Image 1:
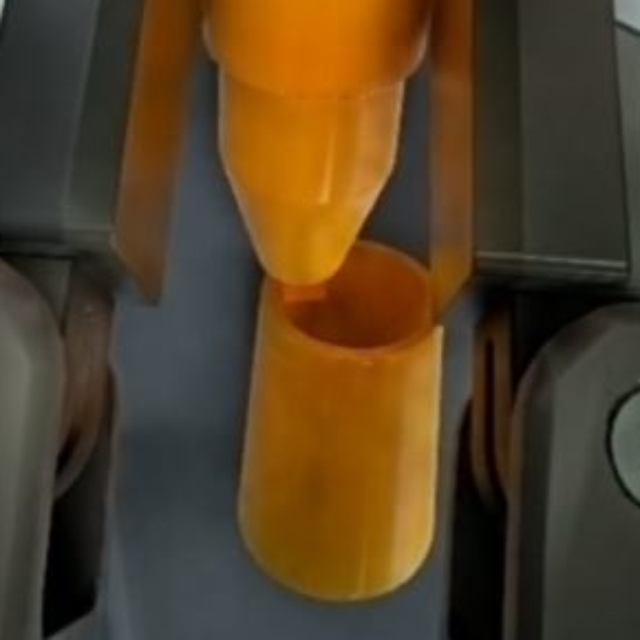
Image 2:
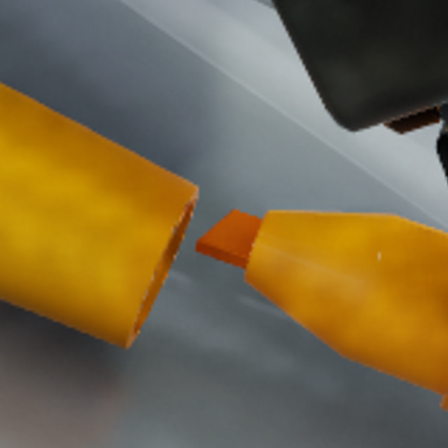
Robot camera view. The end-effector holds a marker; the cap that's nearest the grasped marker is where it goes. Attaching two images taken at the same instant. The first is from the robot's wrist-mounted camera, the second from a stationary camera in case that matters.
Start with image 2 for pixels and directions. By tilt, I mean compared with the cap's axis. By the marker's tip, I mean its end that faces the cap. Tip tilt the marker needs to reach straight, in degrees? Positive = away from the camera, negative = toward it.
-2°
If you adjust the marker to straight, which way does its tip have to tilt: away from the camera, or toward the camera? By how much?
Toward the camera, 2 degrees
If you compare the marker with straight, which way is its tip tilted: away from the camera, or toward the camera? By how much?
Away from the camera, 2 degrees
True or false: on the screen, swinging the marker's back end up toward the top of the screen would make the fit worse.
True
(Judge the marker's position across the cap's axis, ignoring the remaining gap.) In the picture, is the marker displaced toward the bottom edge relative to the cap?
No
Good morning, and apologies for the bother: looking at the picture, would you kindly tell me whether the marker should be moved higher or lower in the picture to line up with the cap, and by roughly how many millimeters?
Lower, by 4.6 mm
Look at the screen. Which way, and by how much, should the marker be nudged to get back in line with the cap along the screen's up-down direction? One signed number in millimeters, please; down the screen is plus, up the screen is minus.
+4.6 mm
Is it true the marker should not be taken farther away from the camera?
Yes
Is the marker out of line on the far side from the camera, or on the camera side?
On the far side from the camera, 3.0 mm.
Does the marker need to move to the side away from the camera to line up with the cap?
No
